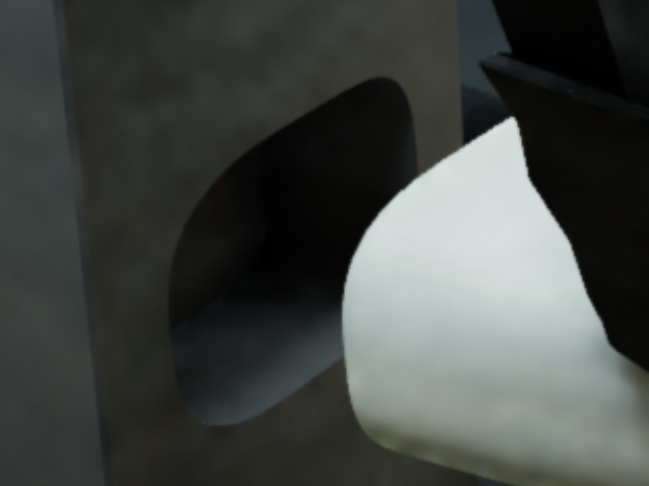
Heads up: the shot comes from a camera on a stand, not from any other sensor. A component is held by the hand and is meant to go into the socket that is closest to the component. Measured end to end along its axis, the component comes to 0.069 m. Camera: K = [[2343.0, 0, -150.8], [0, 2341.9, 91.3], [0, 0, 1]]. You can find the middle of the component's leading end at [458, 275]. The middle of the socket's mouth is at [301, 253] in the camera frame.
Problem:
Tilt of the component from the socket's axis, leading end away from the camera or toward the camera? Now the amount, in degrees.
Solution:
away, 2 degrees
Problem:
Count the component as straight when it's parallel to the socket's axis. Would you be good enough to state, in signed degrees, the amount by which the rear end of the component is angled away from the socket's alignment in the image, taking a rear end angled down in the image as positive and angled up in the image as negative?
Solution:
-2°
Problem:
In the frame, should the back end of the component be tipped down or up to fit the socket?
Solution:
down
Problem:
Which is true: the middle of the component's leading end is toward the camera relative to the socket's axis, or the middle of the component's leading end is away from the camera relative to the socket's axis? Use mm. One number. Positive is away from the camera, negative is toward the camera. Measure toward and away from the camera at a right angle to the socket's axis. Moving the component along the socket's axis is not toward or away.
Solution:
-1
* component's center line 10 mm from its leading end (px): [547, 294]
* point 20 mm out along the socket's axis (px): [469, 295]
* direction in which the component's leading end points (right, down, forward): [-0.69, -0.13, 0.71]
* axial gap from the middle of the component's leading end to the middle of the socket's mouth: 19 mm
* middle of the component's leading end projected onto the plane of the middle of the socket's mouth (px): [301, 238]
